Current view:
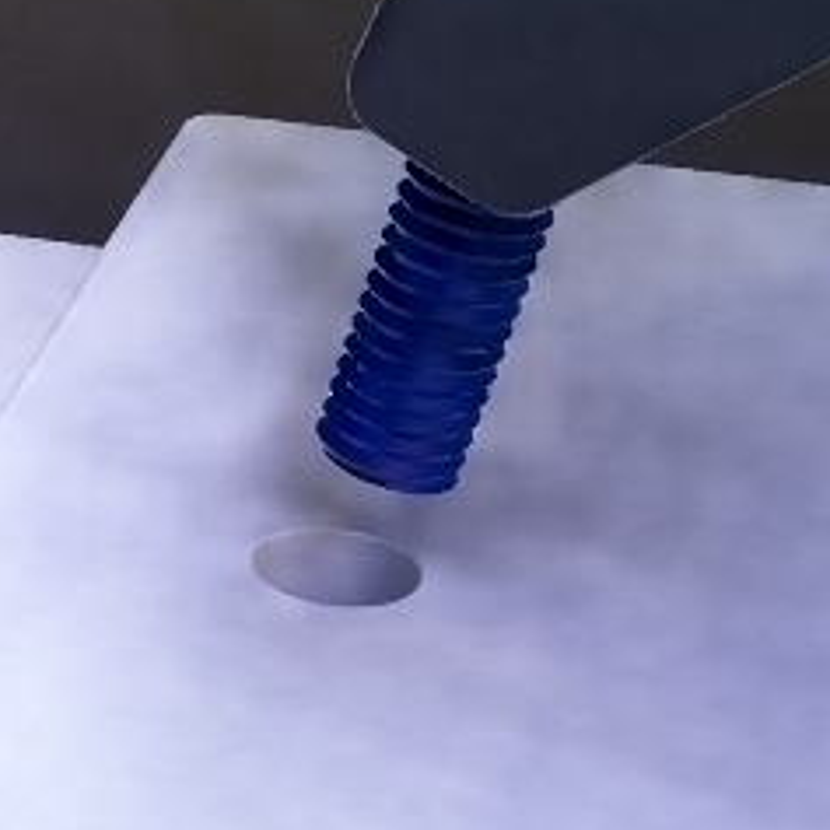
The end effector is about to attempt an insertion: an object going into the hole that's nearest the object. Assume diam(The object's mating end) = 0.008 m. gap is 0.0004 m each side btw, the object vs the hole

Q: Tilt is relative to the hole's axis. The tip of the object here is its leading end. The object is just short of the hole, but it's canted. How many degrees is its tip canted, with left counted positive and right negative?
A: +11°
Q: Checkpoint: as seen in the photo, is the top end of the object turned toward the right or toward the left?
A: right
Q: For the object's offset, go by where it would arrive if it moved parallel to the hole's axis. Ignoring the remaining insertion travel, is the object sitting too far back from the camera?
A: Yes.
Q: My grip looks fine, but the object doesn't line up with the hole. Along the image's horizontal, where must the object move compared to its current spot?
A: To the left of it.
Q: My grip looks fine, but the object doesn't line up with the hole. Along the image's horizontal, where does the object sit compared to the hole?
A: To the right of it.
